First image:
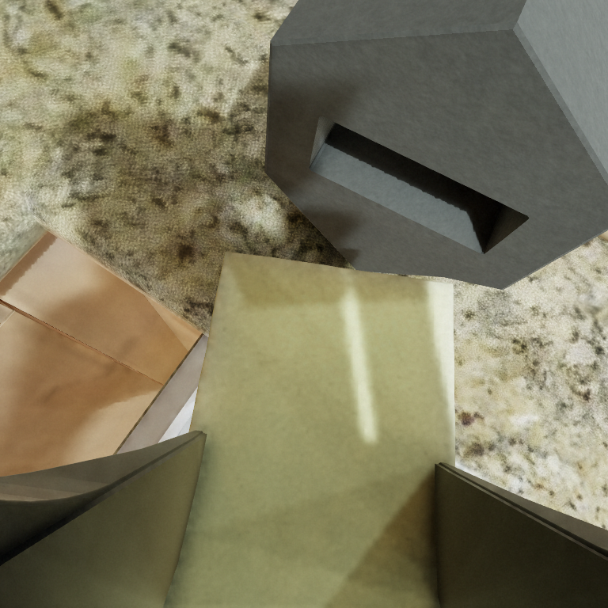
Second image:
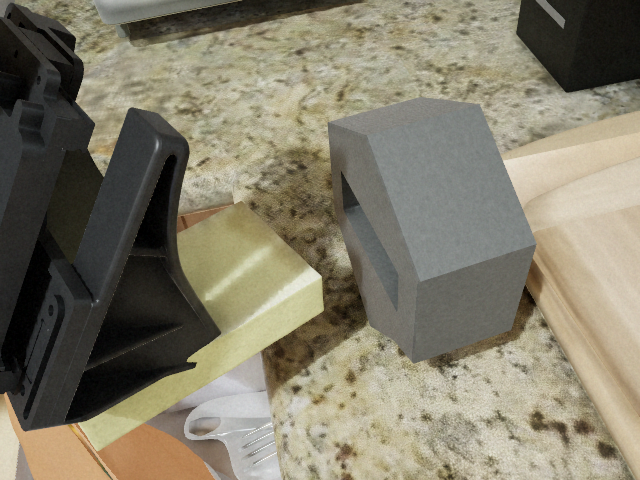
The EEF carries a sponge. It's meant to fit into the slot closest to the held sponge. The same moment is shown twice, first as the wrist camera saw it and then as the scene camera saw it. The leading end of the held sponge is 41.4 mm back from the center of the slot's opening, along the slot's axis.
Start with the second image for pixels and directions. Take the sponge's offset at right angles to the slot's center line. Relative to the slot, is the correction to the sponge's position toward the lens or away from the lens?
Toward the lens

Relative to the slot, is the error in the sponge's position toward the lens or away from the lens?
Away from the lens

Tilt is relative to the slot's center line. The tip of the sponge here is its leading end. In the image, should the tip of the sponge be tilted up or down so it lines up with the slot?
down

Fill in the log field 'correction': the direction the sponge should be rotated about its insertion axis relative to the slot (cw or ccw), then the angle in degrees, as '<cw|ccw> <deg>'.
cw 3

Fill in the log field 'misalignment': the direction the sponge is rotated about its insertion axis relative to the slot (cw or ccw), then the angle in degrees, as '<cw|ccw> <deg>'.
ccw 3

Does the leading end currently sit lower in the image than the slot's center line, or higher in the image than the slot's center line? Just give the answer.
Higher

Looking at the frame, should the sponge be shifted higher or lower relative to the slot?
Lower

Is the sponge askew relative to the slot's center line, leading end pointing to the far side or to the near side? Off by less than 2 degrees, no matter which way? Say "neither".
Far side

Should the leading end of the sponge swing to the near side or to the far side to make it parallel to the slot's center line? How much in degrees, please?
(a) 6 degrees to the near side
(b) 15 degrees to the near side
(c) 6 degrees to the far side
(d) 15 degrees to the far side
b
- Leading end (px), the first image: (334, 282)
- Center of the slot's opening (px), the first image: (408, 191)
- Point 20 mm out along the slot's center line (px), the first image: (386, 238)
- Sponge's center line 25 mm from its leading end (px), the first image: (326, 359)
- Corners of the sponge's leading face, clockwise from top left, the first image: (225, 249), (454, 282), (426, 310), (231, 282)
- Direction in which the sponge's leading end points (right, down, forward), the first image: [0.12, -0.93, 0.36]
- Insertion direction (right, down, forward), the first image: [0.43, -0.85, 0.30]
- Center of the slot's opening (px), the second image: (367, 238)
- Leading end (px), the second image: (281, 252)
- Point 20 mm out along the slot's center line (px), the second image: (328, 250)
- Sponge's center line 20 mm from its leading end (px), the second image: (246, 272)
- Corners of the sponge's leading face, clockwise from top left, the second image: (241, 199), (322, 276), (325, 310), (248, 233)
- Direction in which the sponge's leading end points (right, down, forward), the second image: [0.80, -0.45, 0.40]
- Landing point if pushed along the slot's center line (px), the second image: (361, 228)
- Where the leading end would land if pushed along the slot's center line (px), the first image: (384, 182)

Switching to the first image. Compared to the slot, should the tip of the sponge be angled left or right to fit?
Right.
